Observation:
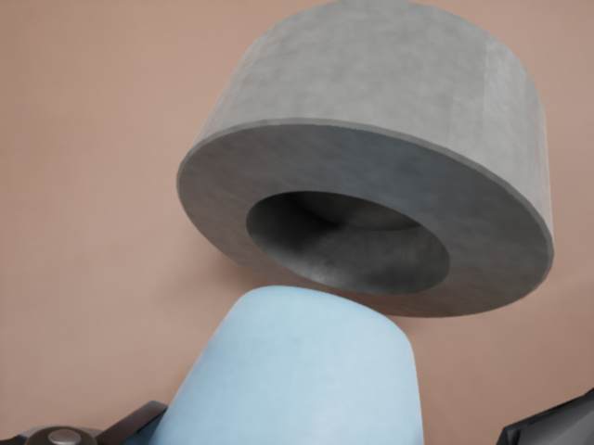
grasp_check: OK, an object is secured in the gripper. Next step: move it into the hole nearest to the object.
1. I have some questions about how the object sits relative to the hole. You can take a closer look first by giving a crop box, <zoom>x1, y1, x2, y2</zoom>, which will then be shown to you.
<zoom>170, 75, 540, 445</zoom>
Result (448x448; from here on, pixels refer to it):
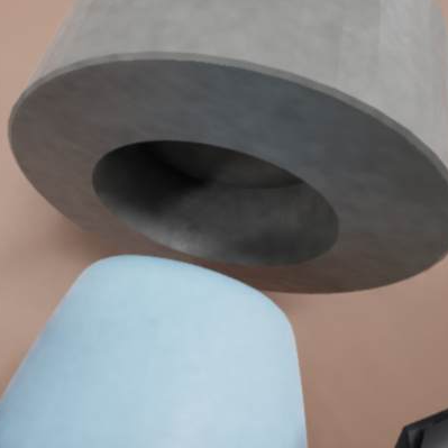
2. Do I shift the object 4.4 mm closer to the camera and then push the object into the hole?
Yes. It's already straight, so go ahead.
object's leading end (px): [186, 291]
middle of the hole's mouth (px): [207, 215]
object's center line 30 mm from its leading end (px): [155, 417]
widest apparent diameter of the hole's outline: 254 px
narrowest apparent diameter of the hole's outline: 112 px
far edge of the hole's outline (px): [197, 256]
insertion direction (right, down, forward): [0.28, -0.84, 0.47]
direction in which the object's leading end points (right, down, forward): [0.28, -0.83, 0.48]
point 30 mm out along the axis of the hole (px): [180, 323]
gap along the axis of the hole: 20.8 mm
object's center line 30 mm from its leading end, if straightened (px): [154, 417]
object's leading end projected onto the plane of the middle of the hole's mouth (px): [204, 221]
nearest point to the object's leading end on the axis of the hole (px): [189, 287]
